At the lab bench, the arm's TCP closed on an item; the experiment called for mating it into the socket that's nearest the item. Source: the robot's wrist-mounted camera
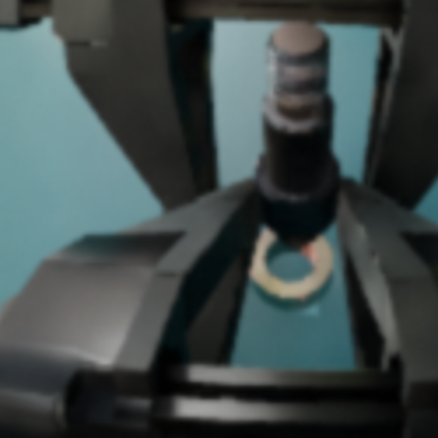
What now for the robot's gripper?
Swing the item's back end 2 degrees towards the camera, pivoting on its leading end. Shift the item 2 mm left and 2 mm away from the camera. Then push it straight in.

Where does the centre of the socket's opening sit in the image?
x=290, y=259

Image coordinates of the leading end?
x=297, y=231

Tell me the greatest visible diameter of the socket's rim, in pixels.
52 px

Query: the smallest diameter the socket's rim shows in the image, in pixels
46 px

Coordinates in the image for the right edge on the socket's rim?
x=316, y=258

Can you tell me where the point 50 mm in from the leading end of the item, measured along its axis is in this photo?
x=297, y=99

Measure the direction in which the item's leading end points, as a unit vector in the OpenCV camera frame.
[-0.04, 0.66, 0.75]

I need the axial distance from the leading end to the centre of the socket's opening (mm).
20 mm

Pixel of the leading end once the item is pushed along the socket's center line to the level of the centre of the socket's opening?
x=298, y=265
